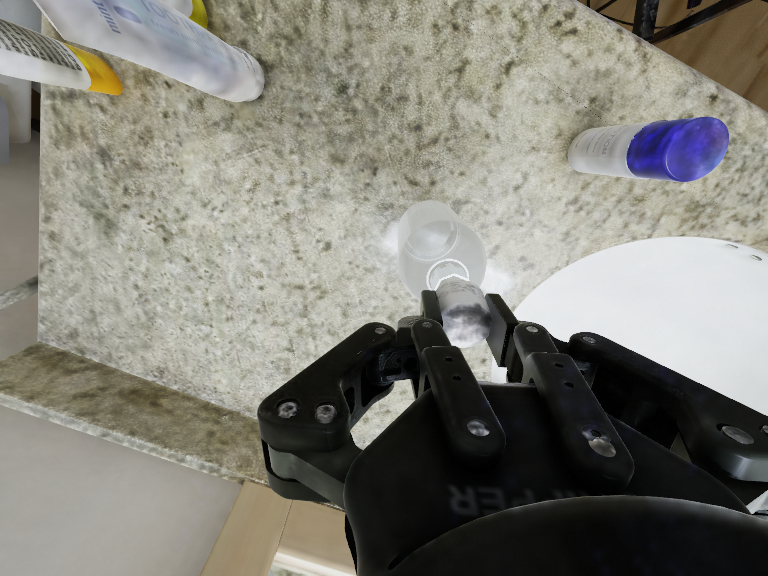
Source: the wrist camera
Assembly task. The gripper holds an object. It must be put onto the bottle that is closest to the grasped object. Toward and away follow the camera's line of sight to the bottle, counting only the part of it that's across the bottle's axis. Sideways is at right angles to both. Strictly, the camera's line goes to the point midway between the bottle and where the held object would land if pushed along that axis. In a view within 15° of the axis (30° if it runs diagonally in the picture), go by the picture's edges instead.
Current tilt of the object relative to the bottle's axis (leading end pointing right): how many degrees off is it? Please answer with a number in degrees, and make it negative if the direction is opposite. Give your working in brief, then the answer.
Leading end at (457,302)
20 mm back along its center line: (462,325)
If it were straight, that would be at (464,319)
The difference has a component of 3.7 px left
At about 2.09 px/mm, that's 3.7 / 2.09 = 1.8 mm
Its back end leans asin(1.8 / 20) = 5° that way, so its leading end points right
Answer: 5

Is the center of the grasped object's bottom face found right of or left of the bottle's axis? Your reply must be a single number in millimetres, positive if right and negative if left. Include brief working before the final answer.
Leading end at (457,302), bottle at (453,292)
Gap along the axis ≈ 13.9 mm
Pushed straight on, it lands at (453,292)
Its miss has a component of 0.3 px right
Scale that way ≈ 1.75 px/mm
Offset = 0.3 / 1.75 = 0.2 mm
Answer: 0.2

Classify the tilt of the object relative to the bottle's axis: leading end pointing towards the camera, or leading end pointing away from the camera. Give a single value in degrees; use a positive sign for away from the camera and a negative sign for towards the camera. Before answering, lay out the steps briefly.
If it were straight, the object would be seen about 27° from end-on
It's seen about 36° from end-on
Its back end leans 36 - 27 = 9° away from the camera, so its leading end points towards the camera
Answer: -9

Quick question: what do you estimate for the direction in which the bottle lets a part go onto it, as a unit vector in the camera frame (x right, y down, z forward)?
[0.04, -0.38, 0.93]

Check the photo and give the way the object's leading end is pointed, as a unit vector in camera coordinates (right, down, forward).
[0.06, -0.53, 0.84]
